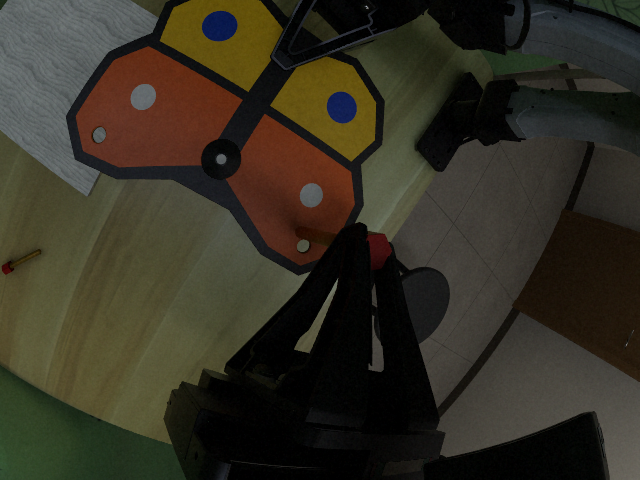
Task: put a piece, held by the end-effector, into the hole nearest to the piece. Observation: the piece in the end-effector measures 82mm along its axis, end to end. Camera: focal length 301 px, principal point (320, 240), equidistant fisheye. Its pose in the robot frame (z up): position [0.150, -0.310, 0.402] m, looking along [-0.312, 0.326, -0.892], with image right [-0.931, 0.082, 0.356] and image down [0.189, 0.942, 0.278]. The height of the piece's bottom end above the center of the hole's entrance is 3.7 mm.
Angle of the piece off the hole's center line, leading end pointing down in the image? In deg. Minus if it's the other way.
+8
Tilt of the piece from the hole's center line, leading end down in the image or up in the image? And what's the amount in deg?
down, 8°
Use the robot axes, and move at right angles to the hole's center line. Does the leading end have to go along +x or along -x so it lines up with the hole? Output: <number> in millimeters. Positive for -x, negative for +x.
+2.6
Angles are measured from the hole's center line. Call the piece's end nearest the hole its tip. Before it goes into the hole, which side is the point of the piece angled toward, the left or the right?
It's angled toward the left.
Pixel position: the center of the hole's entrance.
(303, 246)
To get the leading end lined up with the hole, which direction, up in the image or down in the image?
down
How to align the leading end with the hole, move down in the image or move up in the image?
down
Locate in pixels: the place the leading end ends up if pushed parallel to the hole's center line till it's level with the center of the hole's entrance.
(298, 230)
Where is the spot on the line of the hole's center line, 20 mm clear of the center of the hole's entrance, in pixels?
(313, 256)
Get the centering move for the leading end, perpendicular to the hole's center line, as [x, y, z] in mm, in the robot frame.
[-2.6, 11.9, 0.0]
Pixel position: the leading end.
(300, 231)
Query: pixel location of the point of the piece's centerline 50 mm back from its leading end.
(338, 242)
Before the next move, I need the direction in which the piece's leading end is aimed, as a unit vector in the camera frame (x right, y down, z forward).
[-0.44, -0.13, 0.89]
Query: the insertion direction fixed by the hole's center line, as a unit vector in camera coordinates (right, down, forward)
[-0.36, -0.28, 0.89]
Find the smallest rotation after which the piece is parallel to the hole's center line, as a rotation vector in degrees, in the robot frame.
[-8, 6, 0]
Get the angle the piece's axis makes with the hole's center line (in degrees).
10°
